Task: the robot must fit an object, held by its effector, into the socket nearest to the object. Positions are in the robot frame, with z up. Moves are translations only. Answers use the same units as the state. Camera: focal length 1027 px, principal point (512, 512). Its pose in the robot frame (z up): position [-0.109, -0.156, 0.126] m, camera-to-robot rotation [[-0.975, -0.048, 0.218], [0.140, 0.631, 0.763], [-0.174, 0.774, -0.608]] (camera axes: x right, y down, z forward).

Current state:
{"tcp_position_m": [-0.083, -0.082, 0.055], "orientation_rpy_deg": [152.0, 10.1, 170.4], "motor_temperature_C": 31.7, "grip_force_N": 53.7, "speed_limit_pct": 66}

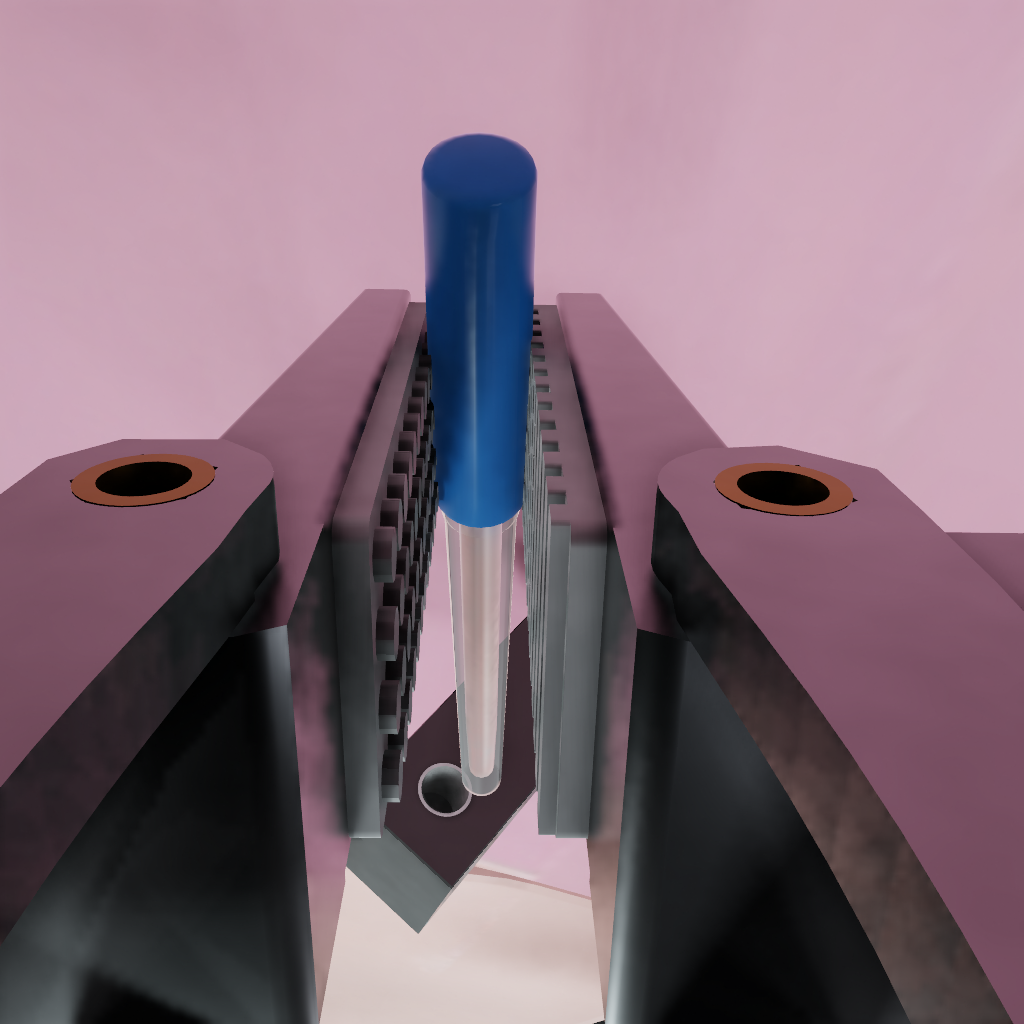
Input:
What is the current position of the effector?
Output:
[-0.083, -0.082, 0.055]
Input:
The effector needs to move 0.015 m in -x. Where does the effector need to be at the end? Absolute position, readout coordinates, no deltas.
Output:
[-0.098, -0.082, 0.055]
